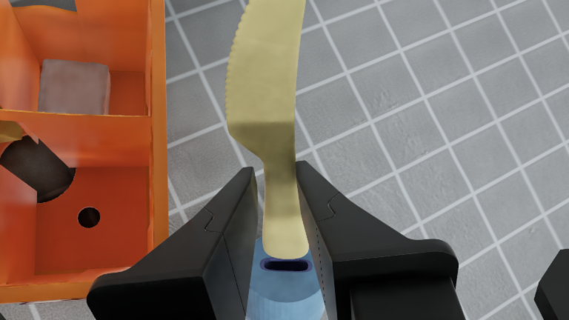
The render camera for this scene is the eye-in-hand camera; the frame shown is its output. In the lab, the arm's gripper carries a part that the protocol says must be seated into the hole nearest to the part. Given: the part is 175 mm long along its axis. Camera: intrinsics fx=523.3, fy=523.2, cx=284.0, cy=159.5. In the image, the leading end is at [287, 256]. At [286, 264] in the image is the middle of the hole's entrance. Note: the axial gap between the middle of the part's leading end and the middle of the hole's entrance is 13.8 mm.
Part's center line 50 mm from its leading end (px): [282, 213]
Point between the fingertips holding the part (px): [279, 170]
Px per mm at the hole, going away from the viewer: 1.6
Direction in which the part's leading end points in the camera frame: [0.04, 0.53, 0.85]
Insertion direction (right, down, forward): [-0.01, 0.72, 0.69]
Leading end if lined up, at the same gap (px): [286, 248]
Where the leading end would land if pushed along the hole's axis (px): [286, 272]
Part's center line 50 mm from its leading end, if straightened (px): [289, 188]

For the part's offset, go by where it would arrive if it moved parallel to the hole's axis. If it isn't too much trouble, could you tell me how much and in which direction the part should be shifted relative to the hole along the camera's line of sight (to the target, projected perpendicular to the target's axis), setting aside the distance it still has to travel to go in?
5 mm away from the camera

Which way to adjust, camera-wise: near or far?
Far.

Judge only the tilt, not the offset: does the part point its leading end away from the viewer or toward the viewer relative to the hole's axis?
Away

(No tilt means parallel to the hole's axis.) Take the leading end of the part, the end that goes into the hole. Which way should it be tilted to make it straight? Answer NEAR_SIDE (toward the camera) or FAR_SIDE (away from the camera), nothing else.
NEAR_SIDE

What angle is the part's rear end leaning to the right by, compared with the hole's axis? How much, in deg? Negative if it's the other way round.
-3

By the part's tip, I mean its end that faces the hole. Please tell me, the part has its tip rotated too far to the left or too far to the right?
Too far to the right.
